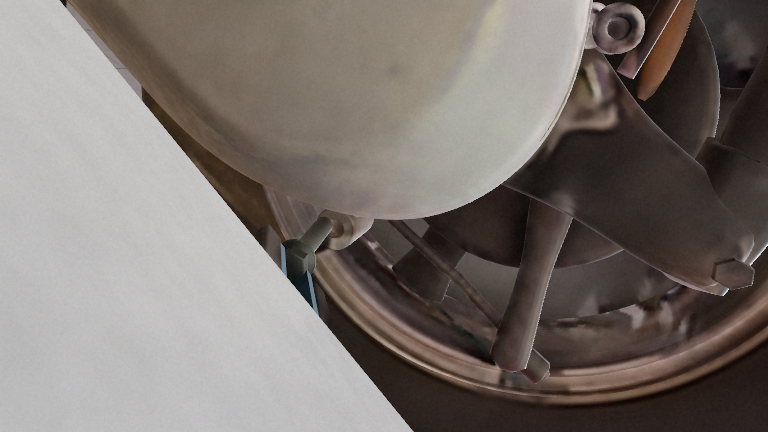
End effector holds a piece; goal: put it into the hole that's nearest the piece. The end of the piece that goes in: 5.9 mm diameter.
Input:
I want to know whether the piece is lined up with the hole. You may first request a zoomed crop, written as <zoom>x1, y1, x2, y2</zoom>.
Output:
<zoom>270, 180, 370, 280</zoom>
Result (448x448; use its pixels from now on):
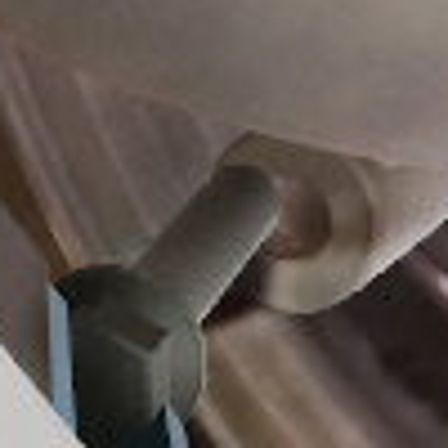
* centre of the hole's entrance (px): x=288, y=221
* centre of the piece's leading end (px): x=243, y=199
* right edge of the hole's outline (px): x=328, y=224
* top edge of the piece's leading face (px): x=241, y=160
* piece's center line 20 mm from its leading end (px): x=173, y=284
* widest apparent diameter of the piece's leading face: 81 px
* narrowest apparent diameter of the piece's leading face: 73 px
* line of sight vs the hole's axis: 23°
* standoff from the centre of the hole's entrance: 11.8 mm
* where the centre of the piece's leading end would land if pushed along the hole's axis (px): x=293, y=165
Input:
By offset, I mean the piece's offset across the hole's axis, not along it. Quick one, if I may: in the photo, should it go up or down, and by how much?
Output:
Down, 4.5 mm
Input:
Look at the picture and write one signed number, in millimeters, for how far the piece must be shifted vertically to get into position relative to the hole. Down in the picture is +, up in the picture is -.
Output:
+4.5 mm
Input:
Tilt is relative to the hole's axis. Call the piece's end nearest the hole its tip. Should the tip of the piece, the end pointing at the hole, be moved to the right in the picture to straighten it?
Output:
Yes
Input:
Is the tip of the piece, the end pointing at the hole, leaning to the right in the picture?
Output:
No
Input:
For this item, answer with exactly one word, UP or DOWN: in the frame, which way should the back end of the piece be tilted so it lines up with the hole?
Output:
UP
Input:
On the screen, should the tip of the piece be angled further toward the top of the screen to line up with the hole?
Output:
No
